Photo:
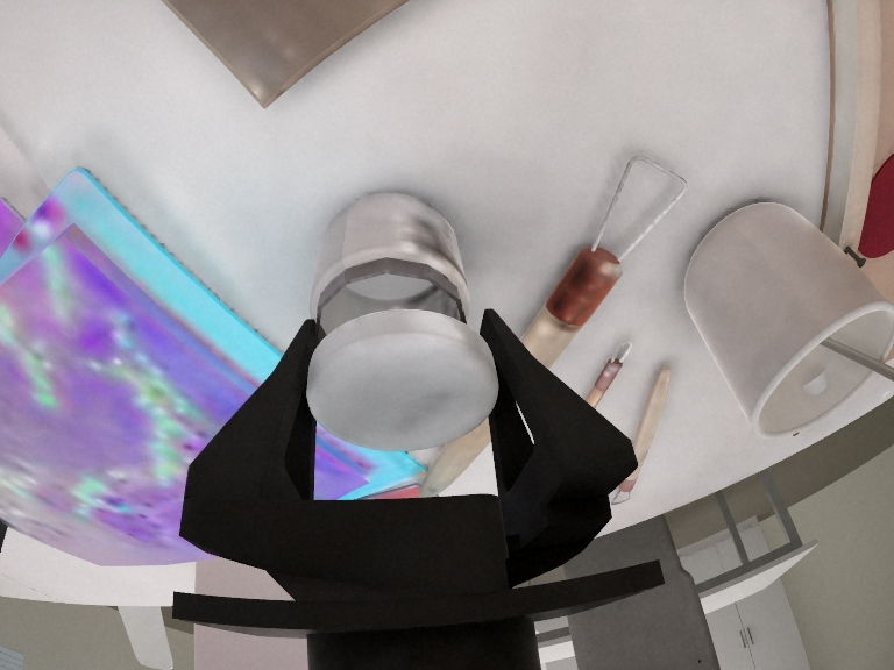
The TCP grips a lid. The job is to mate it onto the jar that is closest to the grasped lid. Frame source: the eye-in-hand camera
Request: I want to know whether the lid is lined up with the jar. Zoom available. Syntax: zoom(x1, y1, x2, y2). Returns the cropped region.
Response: zoom(210, 140, 560, 490)
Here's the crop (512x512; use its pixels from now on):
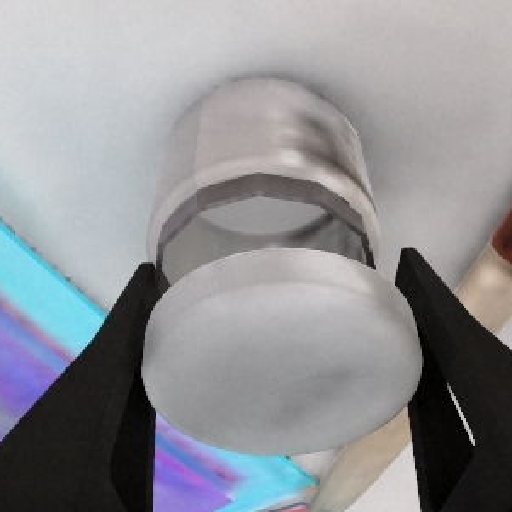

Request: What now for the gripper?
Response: Shift the lid 3 mm left and 2 mm toward the camera. Then slide it straight on.
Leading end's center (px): [281, 348]
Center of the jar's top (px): [264, 282]
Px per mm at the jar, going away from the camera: 3.0
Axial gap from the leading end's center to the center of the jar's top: 19 mm
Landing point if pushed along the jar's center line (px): [277, 288]
